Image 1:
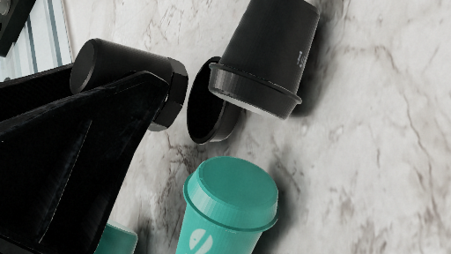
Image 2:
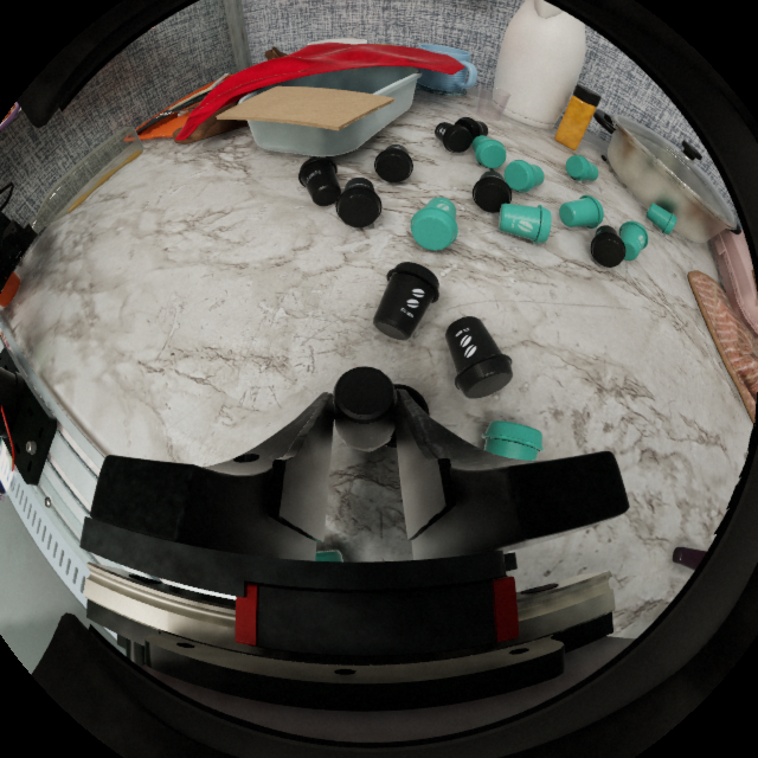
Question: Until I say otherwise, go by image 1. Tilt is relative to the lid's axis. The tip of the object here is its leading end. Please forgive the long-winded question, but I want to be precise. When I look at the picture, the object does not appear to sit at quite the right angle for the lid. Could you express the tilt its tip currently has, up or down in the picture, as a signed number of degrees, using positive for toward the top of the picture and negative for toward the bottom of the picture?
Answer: -6°

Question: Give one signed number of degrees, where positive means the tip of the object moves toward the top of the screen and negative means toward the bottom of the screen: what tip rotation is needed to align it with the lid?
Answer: 6

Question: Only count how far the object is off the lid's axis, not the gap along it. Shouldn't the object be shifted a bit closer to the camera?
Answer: Yes

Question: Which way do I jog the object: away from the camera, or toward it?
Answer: toward

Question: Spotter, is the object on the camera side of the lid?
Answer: No

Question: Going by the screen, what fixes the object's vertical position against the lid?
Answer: Bring it higher

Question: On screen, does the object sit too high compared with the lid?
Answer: No
